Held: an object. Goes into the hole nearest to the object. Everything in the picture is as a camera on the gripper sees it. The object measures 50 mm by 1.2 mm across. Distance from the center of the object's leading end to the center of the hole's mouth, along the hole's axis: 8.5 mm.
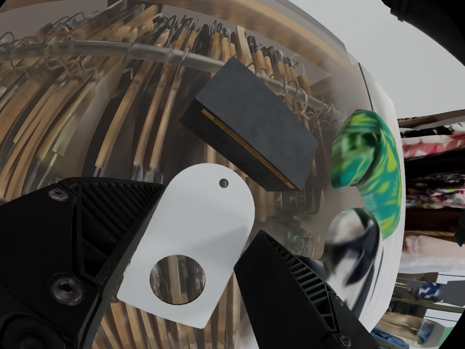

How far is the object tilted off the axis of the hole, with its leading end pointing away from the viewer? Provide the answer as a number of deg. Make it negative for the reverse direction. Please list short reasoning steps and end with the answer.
If it were straight, the object would be seen about 69° from end-on
It's seen about 70° from end-on
Its rear end leans 70 - 69 = 1° away from the viewer, so its leading end points toward the viewer
Answer: -1

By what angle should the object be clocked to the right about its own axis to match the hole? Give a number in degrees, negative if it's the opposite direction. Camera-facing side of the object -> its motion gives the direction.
9

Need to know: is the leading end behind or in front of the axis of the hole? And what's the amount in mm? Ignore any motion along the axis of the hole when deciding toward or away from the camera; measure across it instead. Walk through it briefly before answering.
Leading end at [230, 169], hole at [254, 153]
Gap along the axis ≈ 8.5 mm
Pushed straight in, it lands at [237, 156]
Its miss has a component of 11.6 px away from the viewer
Scale that way ≈ 0.85 px/mm
Offset = 11.6 / 0.85 = 13.6 mm
Answer: behind, 13.6 mm

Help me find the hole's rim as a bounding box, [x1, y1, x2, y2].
[212, 118, 288, 182]

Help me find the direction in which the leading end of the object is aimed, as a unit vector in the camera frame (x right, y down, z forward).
[0.41, -0.86, 0.30]

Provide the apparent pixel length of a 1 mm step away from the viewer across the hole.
1.0

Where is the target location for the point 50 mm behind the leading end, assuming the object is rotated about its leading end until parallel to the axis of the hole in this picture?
[181, 251]

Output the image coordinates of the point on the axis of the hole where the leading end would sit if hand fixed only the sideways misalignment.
[246, 167]

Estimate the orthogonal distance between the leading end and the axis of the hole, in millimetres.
15.2 mm
